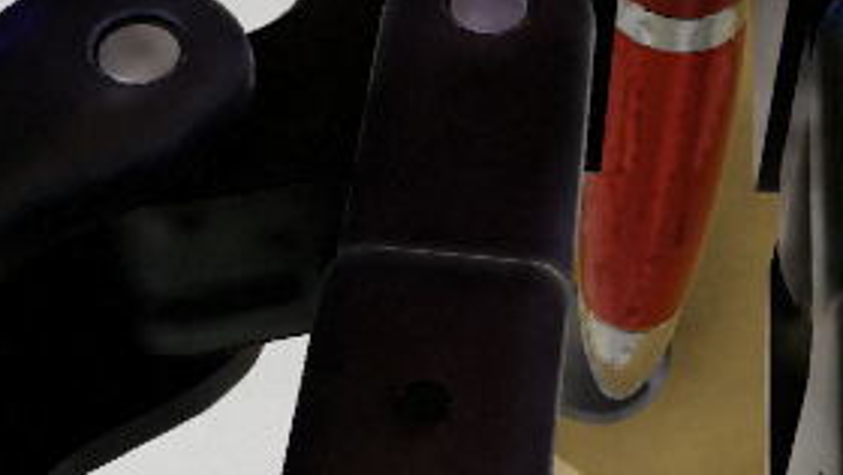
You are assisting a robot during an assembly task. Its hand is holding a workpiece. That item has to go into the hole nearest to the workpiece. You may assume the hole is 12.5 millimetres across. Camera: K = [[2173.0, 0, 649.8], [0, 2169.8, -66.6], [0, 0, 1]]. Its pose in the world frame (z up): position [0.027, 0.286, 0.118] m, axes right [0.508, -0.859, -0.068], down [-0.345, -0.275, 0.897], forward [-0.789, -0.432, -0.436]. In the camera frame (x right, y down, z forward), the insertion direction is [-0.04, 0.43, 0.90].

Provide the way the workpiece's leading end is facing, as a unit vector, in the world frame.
[-0.84, -0.41, 0.37]

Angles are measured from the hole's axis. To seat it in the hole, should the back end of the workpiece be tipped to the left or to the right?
left

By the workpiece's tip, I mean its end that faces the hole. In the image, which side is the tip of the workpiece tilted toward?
Left

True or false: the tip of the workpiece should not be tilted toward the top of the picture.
False

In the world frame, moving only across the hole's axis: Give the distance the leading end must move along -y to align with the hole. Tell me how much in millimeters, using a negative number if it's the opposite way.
-2

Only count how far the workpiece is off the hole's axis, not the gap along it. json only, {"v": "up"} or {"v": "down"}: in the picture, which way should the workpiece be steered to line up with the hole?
{"v": "up"}

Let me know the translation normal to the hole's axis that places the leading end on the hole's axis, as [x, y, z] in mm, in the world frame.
[-1.0, 1.9, -3.5]

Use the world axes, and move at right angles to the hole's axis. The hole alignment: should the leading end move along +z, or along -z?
-z

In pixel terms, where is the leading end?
(617, 384)

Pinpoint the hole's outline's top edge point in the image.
(599, 290)

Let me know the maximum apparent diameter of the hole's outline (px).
126 px

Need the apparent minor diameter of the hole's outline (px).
123 px

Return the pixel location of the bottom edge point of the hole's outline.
(597, 414)

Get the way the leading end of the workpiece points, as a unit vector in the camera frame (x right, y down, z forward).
[-0.10, 0.73, 0.67]

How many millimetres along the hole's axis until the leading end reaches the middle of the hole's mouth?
Hard to tell from nearly end-on: probably 0 to 15 mm. A look from the side would help.
